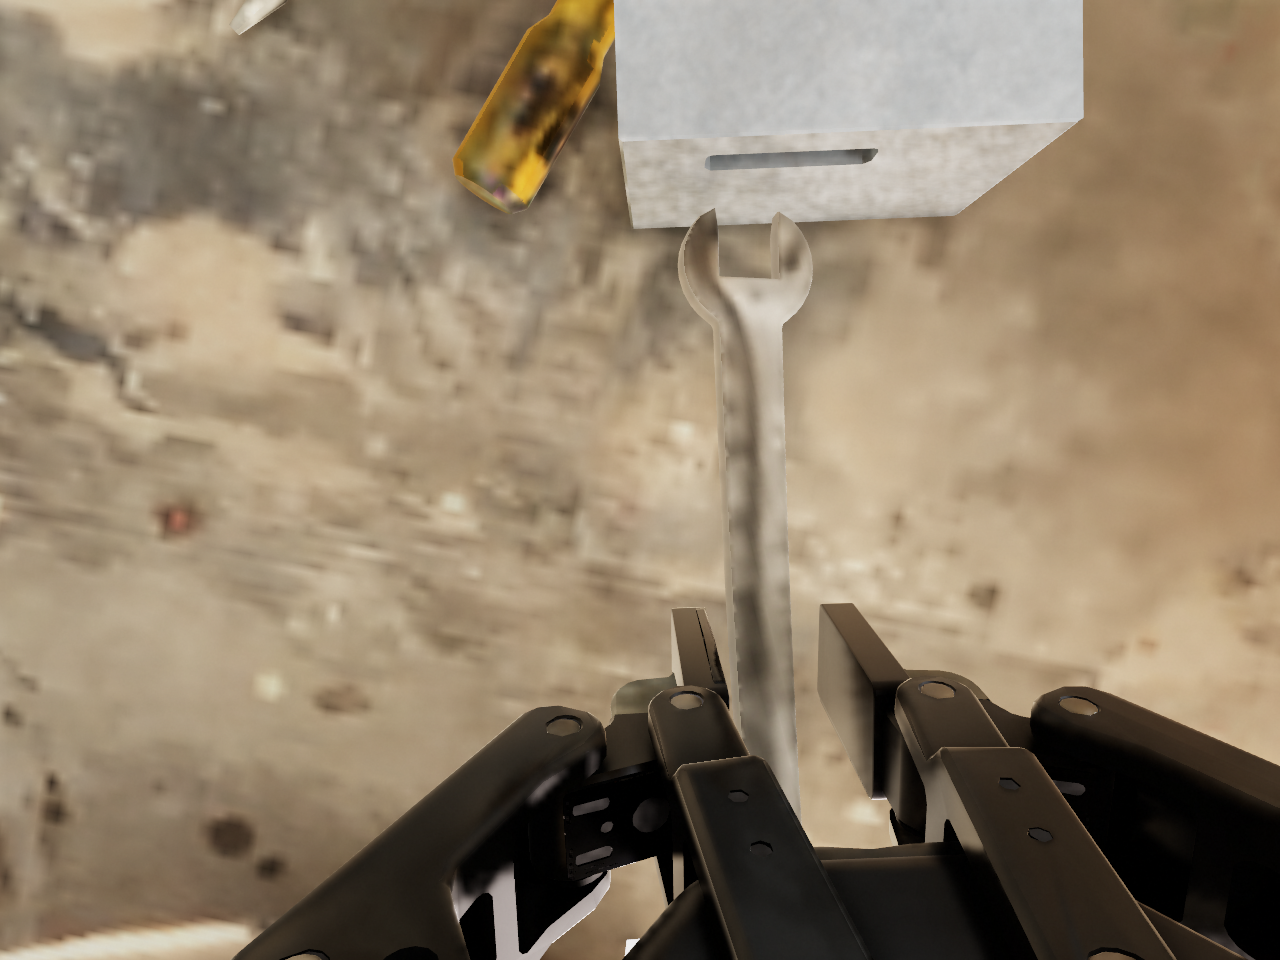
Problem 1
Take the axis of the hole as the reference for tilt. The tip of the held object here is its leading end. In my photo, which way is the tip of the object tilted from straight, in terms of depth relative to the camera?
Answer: Away from the camera
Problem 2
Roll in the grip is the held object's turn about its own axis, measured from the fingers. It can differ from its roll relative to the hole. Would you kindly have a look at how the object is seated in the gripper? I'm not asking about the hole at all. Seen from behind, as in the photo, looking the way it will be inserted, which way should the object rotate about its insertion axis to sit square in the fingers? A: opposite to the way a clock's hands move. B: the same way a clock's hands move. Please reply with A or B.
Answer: A
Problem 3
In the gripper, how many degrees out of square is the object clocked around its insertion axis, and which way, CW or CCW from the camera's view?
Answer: 10.3° CW
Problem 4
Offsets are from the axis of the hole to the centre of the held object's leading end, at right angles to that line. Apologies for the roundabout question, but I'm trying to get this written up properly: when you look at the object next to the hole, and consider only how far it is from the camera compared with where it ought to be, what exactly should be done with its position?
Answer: Move it closer to the camera
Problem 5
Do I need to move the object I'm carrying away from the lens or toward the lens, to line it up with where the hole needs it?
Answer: I need to move it toward the lens.
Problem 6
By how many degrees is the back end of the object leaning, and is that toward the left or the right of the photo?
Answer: 1.6°, toward the right.
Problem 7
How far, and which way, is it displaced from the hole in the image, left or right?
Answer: 10 mm left
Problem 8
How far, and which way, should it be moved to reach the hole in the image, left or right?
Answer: 10 mm right
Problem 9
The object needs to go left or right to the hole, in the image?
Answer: Right
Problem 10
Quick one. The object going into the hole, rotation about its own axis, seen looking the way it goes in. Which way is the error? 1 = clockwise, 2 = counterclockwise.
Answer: 1
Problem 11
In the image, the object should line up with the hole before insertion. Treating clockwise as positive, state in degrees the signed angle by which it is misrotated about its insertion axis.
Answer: +13.0°
